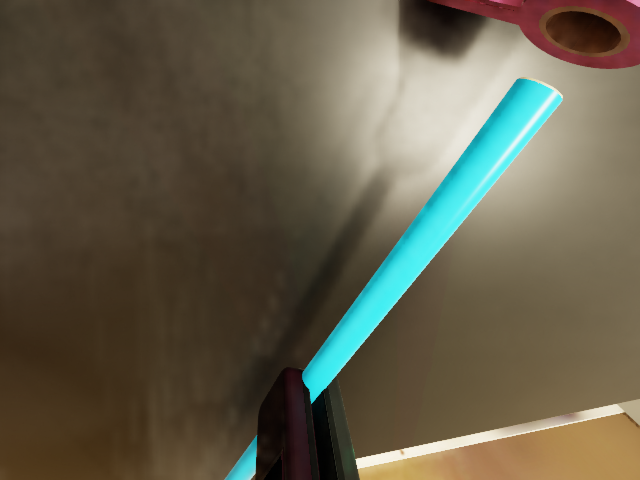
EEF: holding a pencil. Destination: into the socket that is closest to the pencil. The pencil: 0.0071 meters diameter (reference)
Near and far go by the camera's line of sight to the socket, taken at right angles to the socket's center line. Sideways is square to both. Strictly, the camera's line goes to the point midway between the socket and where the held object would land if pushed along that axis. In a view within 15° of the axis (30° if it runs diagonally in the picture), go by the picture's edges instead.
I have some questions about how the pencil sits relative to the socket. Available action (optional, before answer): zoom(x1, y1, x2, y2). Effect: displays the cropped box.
zoom(300, 0, 640, 340)
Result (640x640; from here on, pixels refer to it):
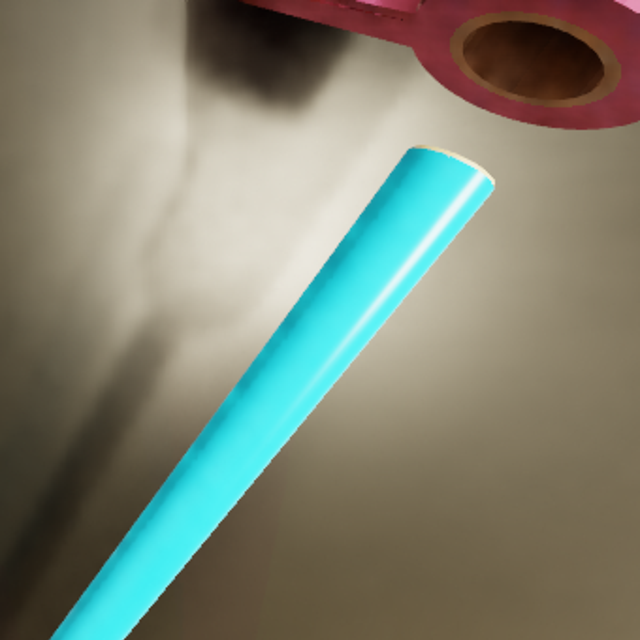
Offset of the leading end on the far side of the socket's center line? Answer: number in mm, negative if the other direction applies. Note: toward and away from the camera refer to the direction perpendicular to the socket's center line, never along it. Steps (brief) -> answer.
Leading end at (452, 165), socket at (528, 63)
Gap along the axis ≈ 8.6 mm
Pushed straight in, it lands at (538, 50)
Its miss has a component of 15.8 px to the near side
Scale that way ≈ 8.23 px/mm
Offset = 15.8 / 8.23 = 1.9 mm
Final answer: -1.9
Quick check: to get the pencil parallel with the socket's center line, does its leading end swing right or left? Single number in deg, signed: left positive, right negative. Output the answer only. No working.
1
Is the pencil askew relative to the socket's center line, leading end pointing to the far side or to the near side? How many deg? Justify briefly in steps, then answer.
If it were straight, the pencil would be seen about 72° from end-on
It's seen about 76° from end-on
Its back end leans 76 - 72 = 4° to the far side, so its leading end points to the near side
Final answer: near side, 4°
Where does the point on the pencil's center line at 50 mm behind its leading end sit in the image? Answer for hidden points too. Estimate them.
(127, 585)
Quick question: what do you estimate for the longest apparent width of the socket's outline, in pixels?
145 px
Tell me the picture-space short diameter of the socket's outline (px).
75 px
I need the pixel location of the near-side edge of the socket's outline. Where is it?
(554, 27)
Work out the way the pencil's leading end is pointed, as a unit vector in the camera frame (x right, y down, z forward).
[0.45, -0.78, -0.43]
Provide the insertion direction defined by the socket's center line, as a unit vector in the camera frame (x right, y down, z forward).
[0.46, -0.81, -0.37]
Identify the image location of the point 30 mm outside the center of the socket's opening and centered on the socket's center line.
(284, 391)
